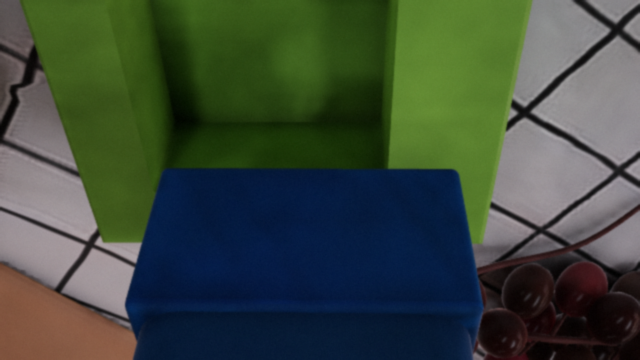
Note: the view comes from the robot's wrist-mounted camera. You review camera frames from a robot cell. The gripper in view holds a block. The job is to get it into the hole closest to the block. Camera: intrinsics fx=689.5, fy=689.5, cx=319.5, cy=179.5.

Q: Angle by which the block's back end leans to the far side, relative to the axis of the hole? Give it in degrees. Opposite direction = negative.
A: 0

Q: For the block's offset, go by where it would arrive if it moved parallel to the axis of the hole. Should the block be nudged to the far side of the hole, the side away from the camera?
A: No

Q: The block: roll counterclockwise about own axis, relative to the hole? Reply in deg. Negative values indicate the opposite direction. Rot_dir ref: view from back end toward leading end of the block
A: 0

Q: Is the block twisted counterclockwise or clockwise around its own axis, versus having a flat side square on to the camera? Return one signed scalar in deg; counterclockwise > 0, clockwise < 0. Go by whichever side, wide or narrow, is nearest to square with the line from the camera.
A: 3

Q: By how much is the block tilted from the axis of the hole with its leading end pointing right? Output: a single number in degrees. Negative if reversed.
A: 0

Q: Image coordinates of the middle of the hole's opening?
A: (260, 99)

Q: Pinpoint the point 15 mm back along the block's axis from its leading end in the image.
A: (310, 312)

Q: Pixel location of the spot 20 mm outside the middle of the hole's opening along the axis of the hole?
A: (252, 151)

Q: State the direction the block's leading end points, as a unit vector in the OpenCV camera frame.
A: [0.02, -0.68, 0.73]

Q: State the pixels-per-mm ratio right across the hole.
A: 4.0

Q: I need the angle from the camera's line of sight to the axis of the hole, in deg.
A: 36

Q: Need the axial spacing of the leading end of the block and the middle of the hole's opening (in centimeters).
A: 2.91

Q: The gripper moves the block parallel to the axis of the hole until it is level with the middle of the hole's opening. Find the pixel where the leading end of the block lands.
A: (315, 181)

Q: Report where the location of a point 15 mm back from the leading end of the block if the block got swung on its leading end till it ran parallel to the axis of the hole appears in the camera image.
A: (310, 312)
